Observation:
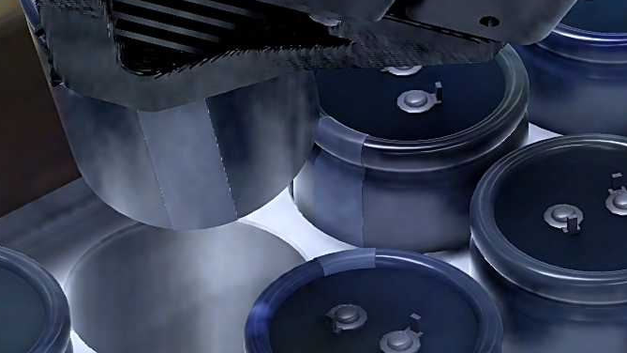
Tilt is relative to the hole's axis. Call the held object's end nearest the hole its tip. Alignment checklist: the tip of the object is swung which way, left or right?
right
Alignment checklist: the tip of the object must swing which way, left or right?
left
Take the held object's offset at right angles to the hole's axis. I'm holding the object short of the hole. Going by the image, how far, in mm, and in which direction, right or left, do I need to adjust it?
2.0 mm, left
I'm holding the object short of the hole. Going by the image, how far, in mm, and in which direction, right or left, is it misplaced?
2.0 mm, right
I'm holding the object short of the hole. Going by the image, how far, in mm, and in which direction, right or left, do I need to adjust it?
2.0 mm, left
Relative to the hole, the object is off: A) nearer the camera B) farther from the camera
A
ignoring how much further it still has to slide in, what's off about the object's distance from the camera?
it's too close
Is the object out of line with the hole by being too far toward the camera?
Yes
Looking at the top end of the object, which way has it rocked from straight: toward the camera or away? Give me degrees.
Toward the camera, 24°
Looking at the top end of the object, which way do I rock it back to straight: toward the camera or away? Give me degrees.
Away from the camera, 24°
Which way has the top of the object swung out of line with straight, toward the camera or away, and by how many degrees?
Toward the camera, 24°
